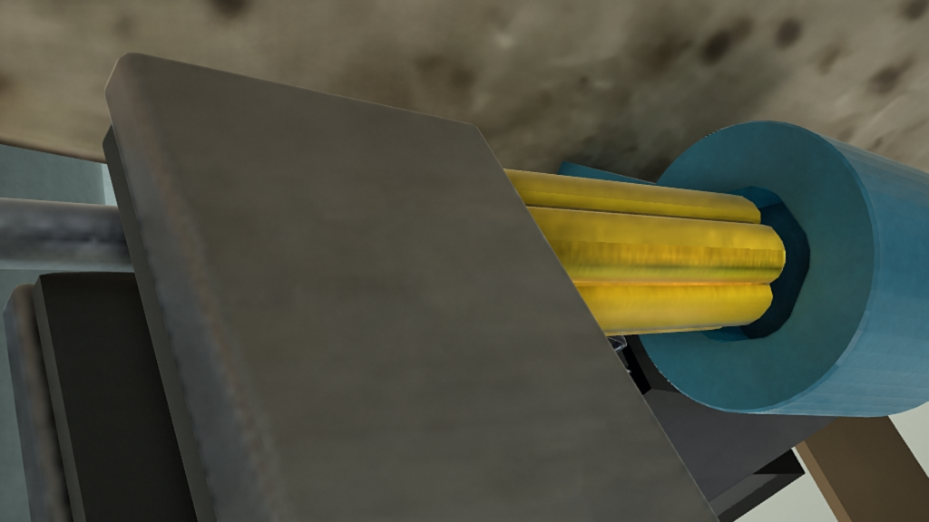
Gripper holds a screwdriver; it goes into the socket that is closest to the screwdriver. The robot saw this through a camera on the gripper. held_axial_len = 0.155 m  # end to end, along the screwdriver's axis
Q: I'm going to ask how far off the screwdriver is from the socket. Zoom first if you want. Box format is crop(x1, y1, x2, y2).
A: crop(410, 30, 900, 520)
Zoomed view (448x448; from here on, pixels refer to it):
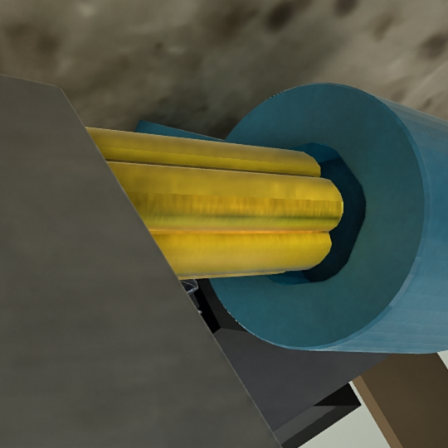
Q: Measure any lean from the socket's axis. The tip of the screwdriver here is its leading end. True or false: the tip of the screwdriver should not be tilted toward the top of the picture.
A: True
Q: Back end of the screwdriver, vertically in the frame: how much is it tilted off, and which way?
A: 5°, down
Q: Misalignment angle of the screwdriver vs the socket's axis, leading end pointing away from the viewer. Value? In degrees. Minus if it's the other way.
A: 5
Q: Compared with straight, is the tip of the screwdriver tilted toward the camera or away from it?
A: The tip is tilted 5° away from the camera.
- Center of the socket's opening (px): (298, 214)
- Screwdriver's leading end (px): (294, 212)
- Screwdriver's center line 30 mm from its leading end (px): (149, 208)
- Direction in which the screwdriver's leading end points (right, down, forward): [0.74, 0.02, 0.67]
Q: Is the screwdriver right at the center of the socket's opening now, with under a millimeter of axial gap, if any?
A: Yes
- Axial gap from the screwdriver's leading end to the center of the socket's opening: 0.9 mm
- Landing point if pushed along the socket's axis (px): (298, 213)
